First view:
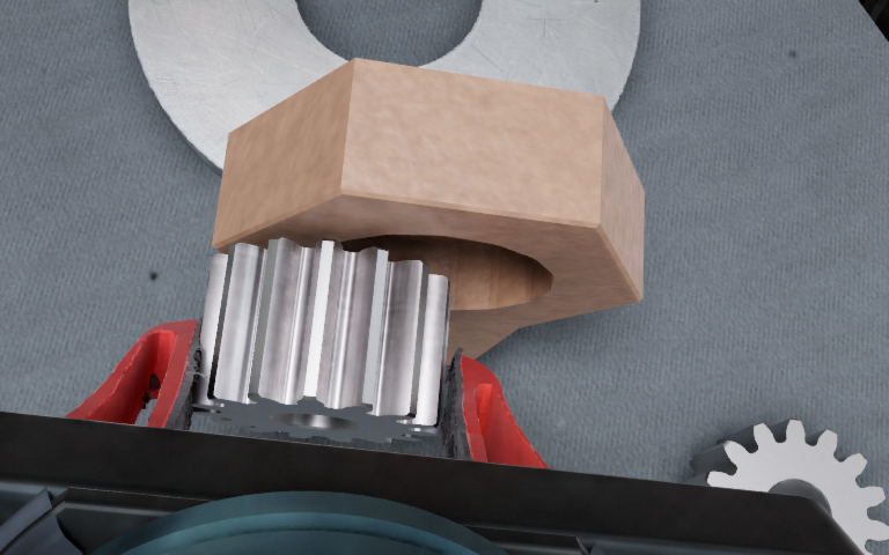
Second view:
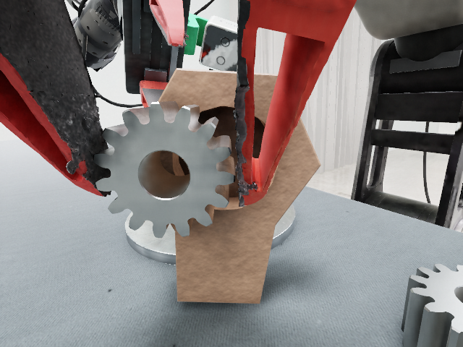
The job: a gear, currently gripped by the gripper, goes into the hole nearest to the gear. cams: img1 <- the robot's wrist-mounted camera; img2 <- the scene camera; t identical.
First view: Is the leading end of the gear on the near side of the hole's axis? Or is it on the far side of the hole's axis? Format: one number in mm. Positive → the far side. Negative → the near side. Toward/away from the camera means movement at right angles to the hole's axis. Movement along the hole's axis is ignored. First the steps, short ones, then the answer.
The first view: leading end at (332, 278), hole at (433, 276)
The second view: leading end at (179, 157), hole at (225, 161)
Let g be the gap along the axis, d the offset away from the first view's camera, and s the offset to the right in the first view
s ≈ -17.9 mm
In the first view it looks 1.7 mm out along the axis: 0.95 g + 0.3 d + 0.02 s = 1.7
In the second view it looks -1.2 mm out along the axis: 0.22 g + 0.97 d - 0.06 s = -1.2
Solving: g = 3.1 mm, d = -3.1 mm
Final answer: -3.1

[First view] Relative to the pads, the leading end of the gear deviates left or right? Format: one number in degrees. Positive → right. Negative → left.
0

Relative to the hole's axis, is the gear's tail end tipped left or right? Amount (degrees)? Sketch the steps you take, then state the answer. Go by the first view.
Leading end at (332, 278)
20 mm back along its center line: (319, 389)
If it were straight, that would be at (320, 389)
The difference has a component of 0.7 px left
At about 5.9 px/mm, that's 0.7 / 5.9 = 0.1 mm
Its tail end leans asin(0.1 / 20) = 0° that way
Final answer: 0°
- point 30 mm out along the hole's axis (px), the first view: (420, 441)
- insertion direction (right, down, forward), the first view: [0.07, -0.95, 0.30]
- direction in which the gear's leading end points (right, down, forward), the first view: [0.08, -0.95, 0.30]
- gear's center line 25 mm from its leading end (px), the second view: (164, 175)
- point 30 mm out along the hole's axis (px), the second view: (225, 183)
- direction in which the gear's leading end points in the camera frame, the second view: [-0.01, -0.27, 0.96]
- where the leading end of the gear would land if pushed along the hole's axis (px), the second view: (180, 155)
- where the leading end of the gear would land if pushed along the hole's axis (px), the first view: (334, 261)

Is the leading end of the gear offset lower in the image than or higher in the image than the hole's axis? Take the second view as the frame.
higher

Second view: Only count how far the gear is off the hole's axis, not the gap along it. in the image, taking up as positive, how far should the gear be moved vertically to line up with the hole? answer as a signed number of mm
-2.2 mm
